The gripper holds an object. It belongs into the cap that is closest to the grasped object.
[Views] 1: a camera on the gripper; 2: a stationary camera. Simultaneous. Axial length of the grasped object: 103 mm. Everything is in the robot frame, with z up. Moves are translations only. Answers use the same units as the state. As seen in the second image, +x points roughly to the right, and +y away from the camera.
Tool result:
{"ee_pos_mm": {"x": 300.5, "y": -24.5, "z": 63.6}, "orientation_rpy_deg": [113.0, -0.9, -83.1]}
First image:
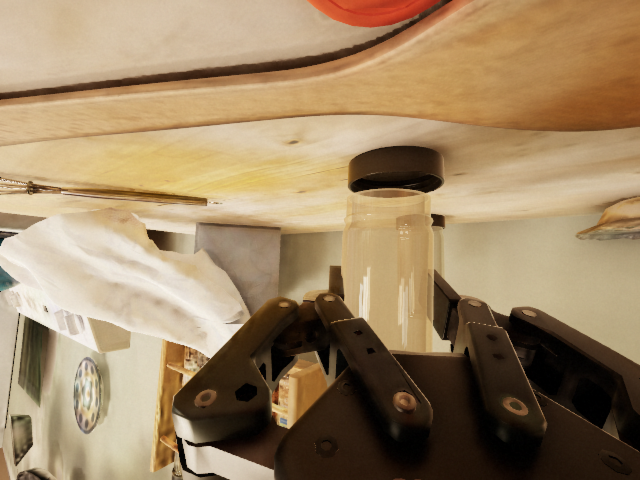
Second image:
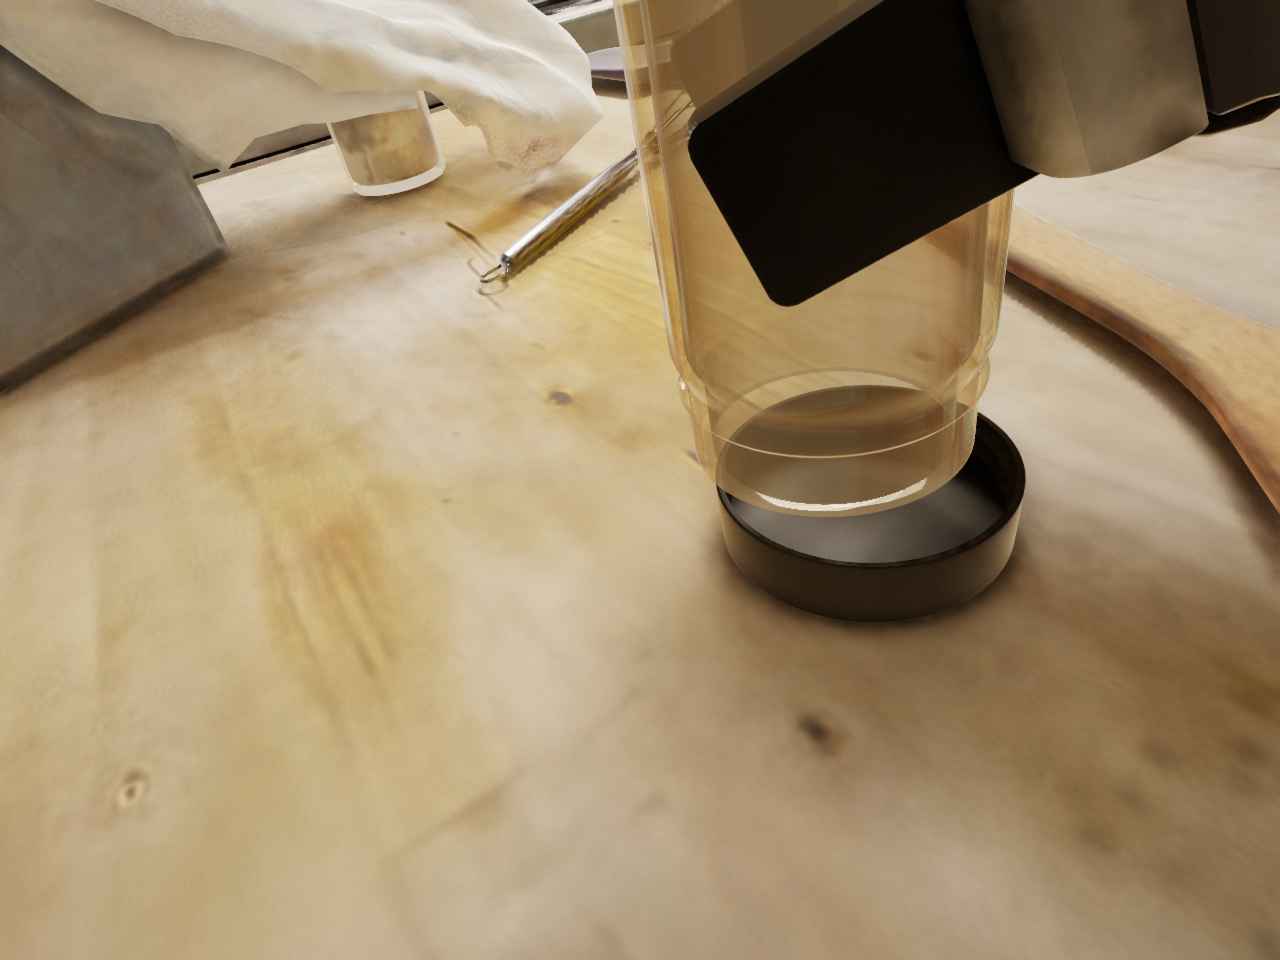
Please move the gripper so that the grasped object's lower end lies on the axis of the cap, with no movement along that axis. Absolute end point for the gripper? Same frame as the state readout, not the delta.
{"x": 305.8, "y": -26.2, "z": 63.6}
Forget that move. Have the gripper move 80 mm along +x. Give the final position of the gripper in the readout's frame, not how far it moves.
{"x": 380.5, "y": -24.5, "z": 63.6}
